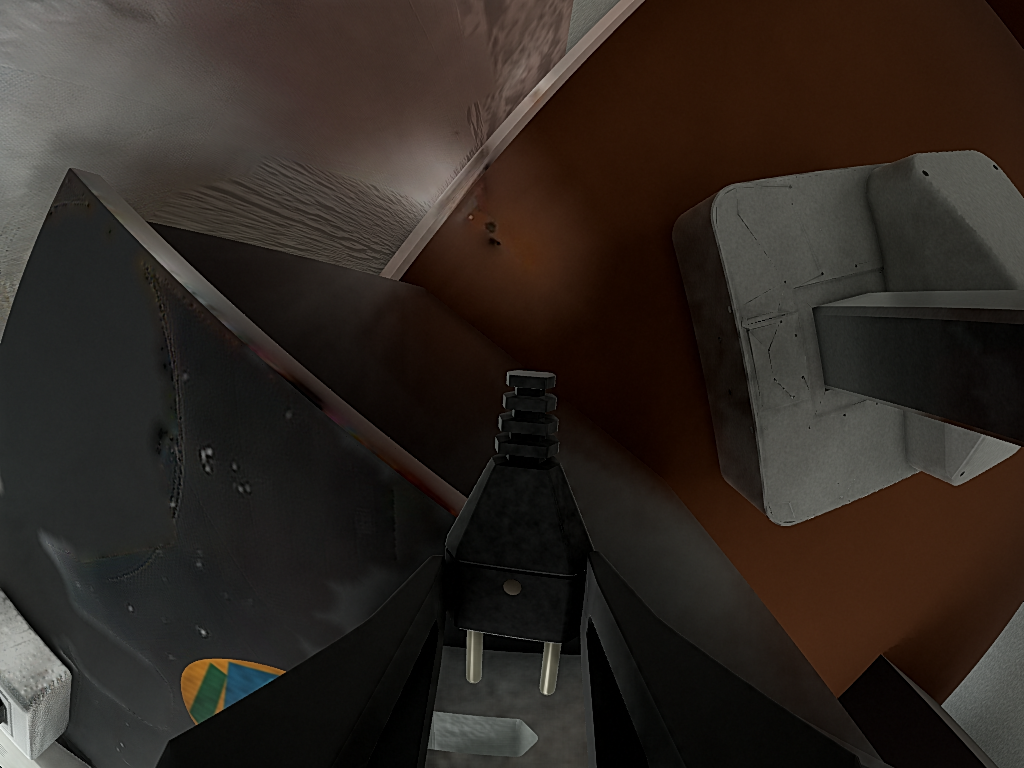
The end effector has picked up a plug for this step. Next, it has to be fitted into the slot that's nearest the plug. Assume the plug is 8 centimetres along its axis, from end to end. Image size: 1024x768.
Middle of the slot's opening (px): [473, 734]
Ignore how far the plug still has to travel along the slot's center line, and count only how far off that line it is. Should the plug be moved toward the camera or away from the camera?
toward the camera
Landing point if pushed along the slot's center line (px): [505, 731]
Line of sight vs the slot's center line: 43°
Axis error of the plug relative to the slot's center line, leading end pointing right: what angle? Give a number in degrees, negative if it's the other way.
1
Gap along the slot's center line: 17 mm
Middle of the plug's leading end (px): [509, 687]
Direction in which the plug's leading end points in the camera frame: [-0.06, 0.99, 0.13]
